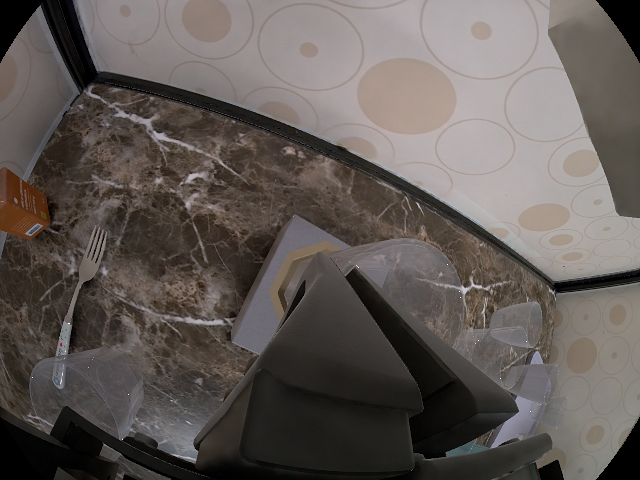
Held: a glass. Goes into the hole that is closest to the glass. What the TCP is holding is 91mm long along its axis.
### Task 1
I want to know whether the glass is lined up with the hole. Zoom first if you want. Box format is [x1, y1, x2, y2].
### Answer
[250, 200, 440, 390]
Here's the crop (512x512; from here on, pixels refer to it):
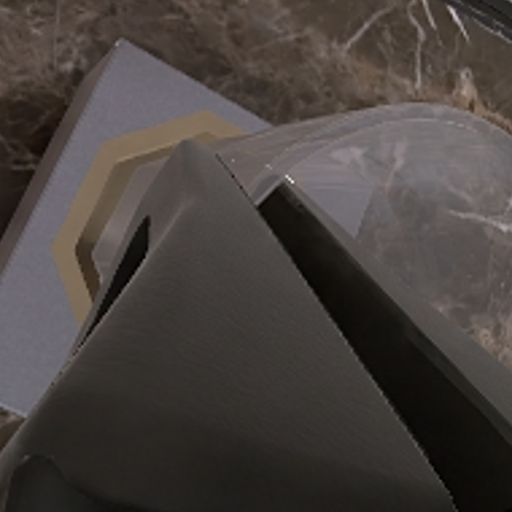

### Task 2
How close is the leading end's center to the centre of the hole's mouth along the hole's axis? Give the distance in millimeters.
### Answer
8.8 mm

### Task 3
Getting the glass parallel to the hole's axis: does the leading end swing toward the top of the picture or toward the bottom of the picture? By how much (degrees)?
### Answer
down, 10.8°

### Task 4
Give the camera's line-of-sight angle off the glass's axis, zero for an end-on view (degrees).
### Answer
23.7°

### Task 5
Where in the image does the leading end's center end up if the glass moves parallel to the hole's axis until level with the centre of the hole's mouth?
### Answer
(199,258)

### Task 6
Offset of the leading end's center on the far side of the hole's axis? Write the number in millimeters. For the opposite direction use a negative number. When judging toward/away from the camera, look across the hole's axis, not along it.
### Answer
-0.4

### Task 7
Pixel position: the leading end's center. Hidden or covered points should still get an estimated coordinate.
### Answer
(211,258)

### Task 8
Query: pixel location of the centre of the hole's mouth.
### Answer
(200,256)

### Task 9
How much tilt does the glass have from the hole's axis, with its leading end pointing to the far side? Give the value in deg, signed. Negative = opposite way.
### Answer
1.2

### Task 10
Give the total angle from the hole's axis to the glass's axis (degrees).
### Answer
10.9°
